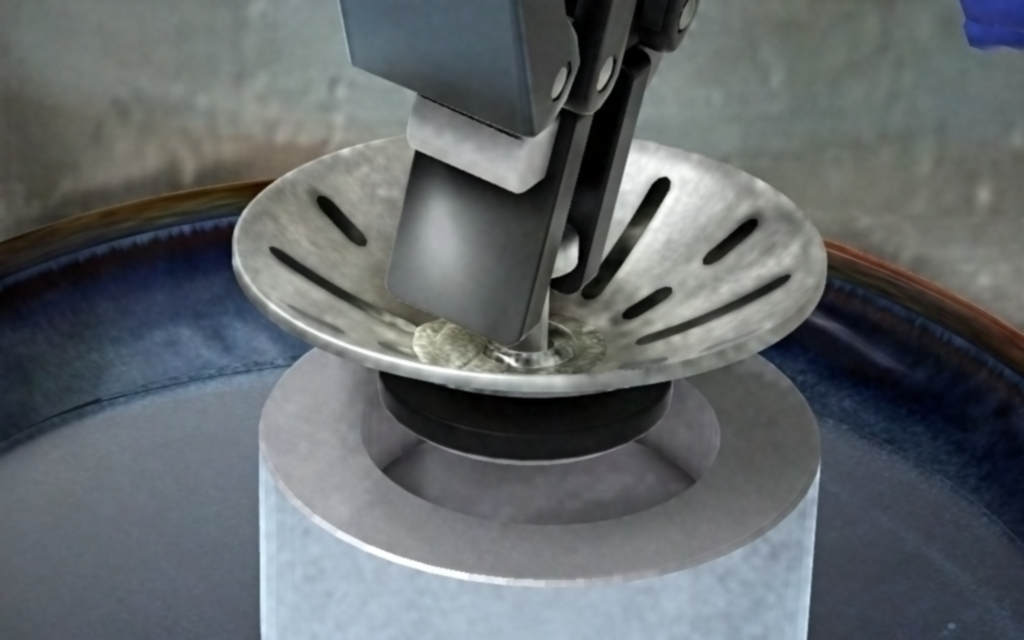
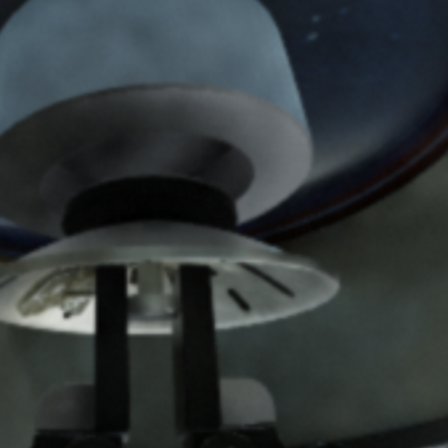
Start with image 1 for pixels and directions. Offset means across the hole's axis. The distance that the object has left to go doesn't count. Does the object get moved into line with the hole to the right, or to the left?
right

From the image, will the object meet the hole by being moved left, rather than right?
No

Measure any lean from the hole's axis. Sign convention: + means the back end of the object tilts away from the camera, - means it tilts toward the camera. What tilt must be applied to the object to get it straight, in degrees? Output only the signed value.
-3

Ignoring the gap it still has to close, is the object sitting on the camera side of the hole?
No

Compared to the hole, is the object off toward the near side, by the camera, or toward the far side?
Toward the far side, 0.9 mm.
